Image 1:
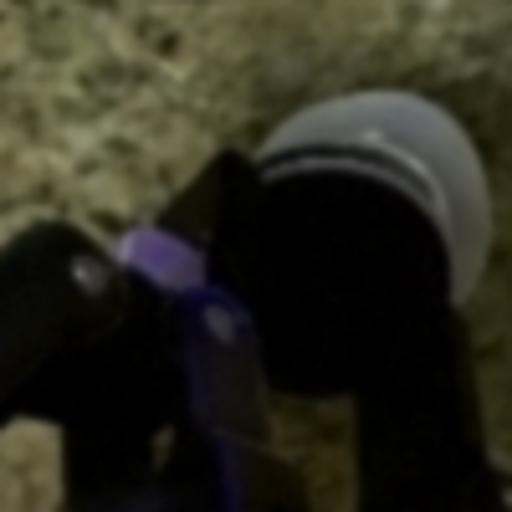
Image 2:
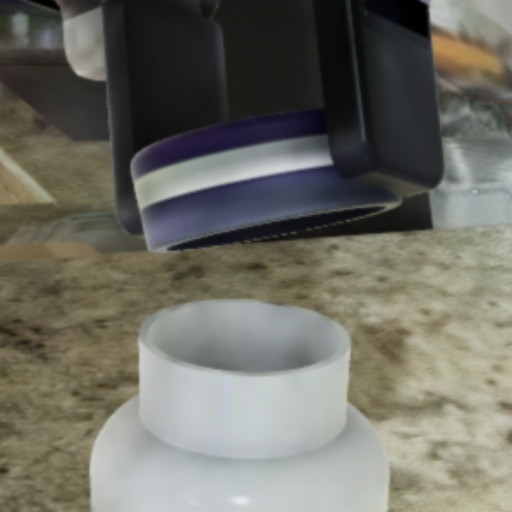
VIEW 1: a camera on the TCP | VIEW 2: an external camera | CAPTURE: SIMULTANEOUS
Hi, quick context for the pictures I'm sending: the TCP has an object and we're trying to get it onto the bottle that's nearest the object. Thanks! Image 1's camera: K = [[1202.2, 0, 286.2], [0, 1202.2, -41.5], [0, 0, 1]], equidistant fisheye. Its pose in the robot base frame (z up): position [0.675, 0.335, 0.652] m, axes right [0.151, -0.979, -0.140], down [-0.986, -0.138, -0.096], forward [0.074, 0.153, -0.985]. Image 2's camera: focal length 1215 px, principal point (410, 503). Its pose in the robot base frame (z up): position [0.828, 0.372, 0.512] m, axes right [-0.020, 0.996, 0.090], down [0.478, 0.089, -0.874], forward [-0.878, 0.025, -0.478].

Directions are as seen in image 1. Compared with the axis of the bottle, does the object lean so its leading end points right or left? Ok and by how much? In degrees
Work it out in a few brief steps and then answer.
Leading end at (316, 253)
10 mm back along its center line: (323, 284)
If it were straight, that would be at (308, 263)
The difference has a component of 14.6 px right
At about 6.39 px/mm, that's 14.6 / 6.39 = 2.3 mm
Its back end leans asin(2.3 / 10) = 13° that way, so its leading end points left
Answer: 13° left
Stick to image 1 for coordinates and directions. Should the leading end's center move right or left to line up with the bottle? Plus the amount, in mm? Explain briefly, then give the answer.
Leading end at (316, 253), bottle at (351, 239)
Gap along the axis ≈ 17.7 mm
Pushed straight on, it lands at (327, 239)
Its miss has a component of 24.3 px left
Scale that way ≈ 5.6 px/mm
Offset = 24.3 / 5.6 = 4.3 mm
Answer: 4.3 mm right
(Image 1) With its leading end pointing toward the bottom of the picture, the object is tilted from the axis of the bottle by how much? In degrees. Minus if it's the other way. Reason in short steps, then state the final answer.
Leading end at (316, 253)
10 mm back along its center line: (323, 284)
If it were straight, that would be at (308, 263)
The difference has a component of 21.5 px toward the bottom of the picture
At about 6.27 px/mm, that's 21.5 / 6.27 = 3.4 mm
Its back end leans asin(3.4 / 10) = 20° that way, so its leading end points toward the top of the picture
Answer: -20
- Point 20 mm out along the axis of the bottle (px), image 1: (341, 256)
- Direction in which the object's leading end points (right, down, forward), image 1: [-0.10, -0.25, 0.96]
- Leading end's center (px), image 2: (277, 228)
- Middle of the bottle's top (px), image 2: (246, 334)
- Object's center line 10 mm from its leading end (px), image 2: (263, 163)
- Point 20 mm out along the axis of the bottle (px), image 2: (249, 212)
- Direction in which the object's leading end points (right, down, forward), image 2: [0.19, 0.97, 0.18]
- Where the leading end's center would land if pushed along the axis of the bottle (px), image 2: (272, 335)
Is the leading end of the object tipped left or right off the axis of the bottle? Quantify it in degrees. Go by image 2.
14° right
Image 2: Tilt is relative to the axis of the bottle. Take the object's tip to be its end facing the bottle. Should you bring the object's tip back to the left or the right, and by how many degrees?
The left, 14°
